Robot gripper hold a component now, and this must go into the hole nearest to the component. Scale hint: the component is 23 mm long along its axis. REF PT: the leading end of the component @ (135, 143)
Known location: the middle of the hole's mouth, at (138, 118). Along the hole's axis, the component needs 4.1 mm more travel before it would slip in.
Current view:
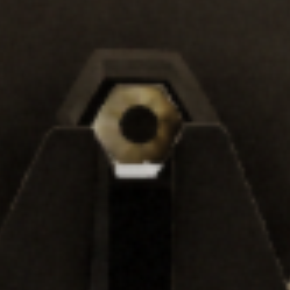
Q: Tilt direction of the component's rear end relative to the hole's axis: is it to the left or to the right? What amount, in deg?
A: 0°
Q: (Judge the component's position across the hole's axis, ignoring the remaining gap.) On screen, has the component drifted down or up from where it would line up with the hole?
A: Down
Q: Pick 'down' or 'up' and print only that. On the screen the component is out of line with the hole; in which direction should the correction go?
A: up
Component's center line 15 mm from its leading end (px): (137, 132)
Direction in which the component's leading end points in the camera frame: [-0.12, 0.06, 0.99]
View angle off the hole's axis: 5°
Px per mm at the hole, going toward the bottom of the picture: 11.3
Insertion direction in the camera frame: [-0.11, 0.07, 0.99]
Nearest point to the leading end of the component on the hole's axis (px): (139, 113)
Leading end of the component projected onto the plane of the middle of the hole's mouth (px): (135, 147)
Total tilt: 1°
